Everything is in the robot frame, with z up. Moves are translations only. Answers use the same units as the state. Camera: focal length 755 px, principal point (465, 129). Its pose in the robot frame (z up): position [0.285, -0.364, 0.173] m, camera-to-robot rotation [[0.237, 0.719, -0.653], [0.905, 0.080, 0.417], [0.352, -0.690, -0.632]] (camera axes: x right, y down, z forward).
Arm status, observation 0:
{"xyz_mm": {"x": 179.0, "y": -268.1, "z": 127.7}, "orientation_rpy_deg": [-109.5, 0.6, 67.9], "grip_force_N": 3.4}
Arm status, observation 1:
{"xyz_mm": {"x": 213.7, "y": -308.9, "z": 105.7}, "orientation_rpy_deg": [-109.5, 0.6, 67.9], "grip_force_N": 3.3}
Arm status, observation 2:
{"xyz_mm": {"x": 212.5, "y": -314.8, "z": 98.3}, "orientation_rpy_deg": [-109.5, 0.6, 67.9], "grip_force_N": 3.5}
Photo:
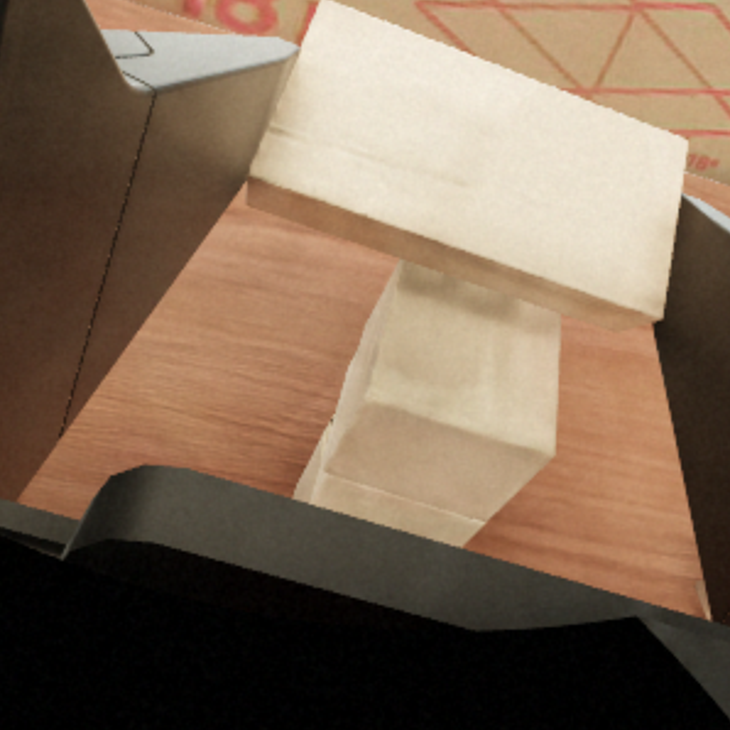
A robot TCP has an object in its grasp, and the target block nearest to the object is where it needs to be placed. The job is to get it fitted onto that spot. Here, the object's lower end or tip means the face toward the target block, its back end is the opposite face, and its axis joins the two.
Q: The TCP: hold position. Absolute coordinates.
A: {"x": 212.5, "y": -314.8, "z": 98.3}
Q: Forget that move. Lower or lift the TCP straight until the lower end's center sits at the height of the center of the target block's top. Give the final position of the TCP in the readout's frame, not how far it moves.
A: {"x": 212.5, "y": -314.8, "z": 81.5}
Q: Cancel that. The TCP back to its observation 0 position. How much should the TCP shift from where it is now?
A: {"x": -33.5, "y": 46.7, "z": 29.4}
